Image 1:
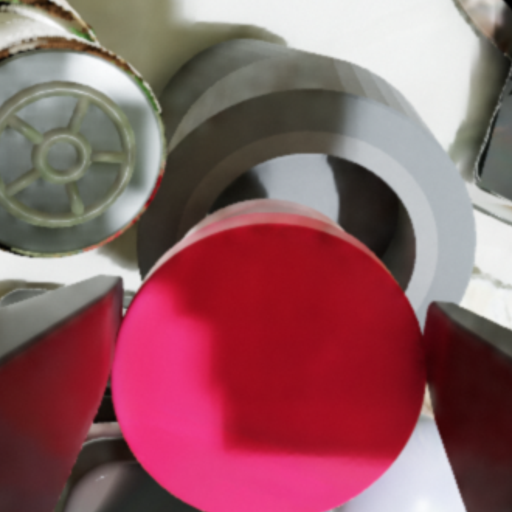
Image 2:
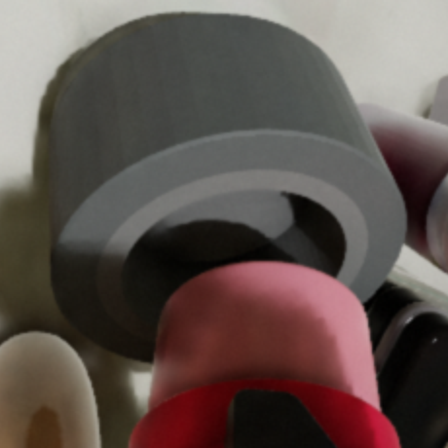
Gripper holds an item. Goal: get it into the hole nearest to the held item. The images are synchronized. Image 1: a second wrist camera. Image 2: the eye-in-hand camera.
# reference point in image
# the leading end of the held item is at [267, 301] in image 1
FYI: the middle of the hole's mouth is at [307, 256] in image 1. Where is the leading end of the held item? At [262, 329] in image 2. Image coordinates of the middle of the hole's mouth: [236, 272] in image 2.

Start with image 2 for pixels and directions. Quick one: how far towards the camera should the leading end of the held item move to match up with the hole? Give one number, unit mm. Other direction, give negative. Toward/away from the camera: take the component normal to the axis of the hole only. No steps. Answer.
11

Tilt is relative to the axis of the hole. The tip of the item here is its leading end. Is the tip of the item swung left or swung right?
It's swung right.

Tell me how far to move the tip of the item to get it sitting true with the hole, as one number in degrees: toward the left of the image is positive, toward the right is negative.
11°

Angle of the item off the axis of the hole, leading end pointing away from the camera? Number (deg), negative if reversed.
6

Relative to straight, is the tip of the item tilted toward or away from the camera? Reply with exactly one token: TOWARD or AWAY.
AWAY
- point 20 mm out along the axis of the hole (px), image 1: [311, 299]
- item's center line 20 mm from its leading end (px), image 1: [268, 331]
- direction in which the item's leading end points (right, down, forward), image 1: [-0.06, -0.16, 0.98]
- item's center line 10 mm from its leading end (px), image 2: [263, 364]
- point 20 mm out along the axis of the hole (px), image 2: [254, 344]
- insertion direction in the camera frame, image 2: [-0.21, -0.75, 0.63]
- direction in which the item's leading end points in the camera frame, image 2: [0.01, -0.72, 0.70]
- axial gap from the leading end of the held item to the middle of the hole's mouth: 10 mm
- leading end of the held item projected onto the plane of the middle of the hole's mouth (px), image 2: [254, 297]
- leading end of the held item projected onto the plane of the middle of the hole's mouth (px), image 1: [267, 280]
